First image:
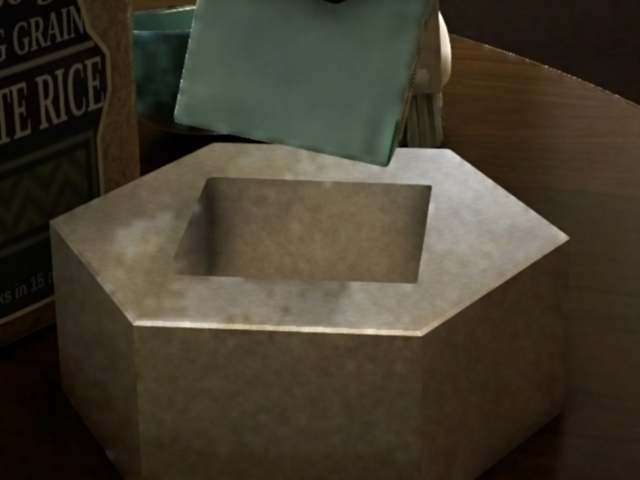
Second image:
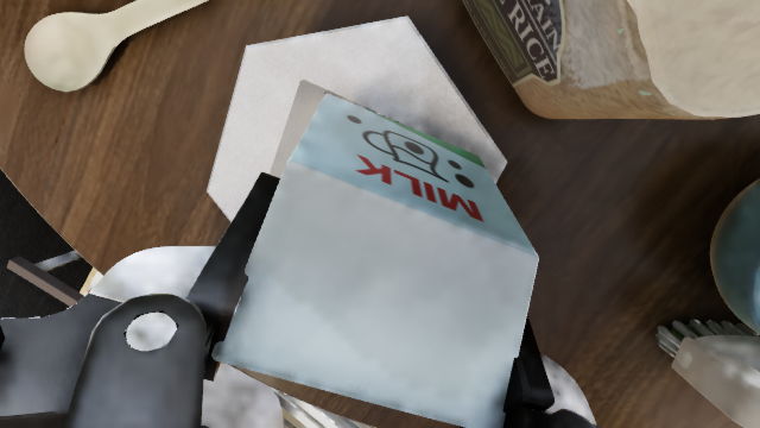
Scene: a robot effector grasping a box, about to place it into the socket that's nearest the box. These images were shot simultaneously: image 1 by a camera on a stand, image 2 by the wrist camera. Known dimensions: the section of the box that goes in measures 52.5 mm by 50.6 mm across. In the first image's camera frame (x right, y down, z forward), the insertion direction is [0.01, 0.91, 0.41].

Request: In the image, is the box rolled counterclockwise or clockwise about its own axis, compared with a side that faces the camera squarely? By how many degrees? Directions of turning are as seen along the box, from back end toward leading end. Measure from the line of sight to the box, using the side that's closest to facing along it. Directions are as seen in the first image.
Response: 5 degrees clockwise
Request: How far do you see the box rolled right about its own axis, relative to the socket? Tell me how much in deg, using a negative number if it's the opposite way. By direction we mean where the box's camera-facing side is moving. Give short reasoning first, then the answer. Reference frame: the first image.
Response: Across its leading end, its midline runs from [190, 111] to [394, 158]
Matched to the socket, that would run from [190, 112] to [394, 158]
So it's rolled about 1° left
Answer: -1
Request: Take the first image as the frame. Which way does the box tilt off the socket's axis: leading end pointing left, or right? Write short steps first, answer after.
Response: Leading end at [292, 135]
30 mm back along its center line: [318, 11]
If it were straight, that would be at [289, 14]
The difference has a component of 29.2 px right
At about 4.26 px/mm, that's 29.2 / 4.26 = 6.9 mm
Its back end leans asin(6.9 / 30) = 13° that way, so its leading end points left
Answer: Left
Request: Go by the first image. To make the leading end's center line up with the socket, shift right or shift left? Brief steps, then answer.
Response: Leading end at [292, 135], socket at [306, 227]
Gap along the axis ≈ 17.1 mm
Pushed straight in, it lands at [293, 201]
Its miss has a component of 11.9 px left
Scale that way ≈ 4.19 px/mm
Offset = 11.9 / 4.19 = 2.8 mm
Answer: Right
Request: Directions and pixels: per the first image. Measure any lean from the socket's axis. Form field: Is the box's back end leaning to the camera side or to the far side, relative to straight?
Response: The back end leans 14° to the far side.
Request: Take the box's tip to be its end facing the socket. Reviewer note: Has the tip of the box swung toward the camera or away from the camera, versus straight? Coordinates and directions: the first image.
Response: The tip has swung 14° toward the camera.
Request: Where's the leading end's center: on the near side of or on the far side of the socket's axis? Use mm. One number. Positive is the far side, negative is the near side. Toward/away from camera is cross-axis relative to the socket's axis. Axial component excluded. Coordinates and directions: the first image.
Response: +15.8
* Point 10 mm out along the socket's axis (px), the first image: [305, 187]
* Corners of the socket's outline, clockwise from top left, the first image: [207, 176], [433, 183], [417, 283], [165, 275]
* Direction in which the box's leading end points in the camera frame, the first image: [-0.21, 0.96, 0.17]
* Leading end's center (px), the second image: [375, 191]
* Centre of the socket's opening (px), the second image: [343, 178]
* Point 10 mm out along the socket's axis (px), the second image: [336, 182]
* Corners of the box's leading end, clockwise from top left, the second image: [325, 90], [479, 154], [412, 267], [282, 223]
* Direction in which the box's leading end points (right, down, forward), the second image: [0.01, -0.51, 0.86]
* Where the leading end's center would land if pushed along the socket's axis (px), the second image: [383, 183]
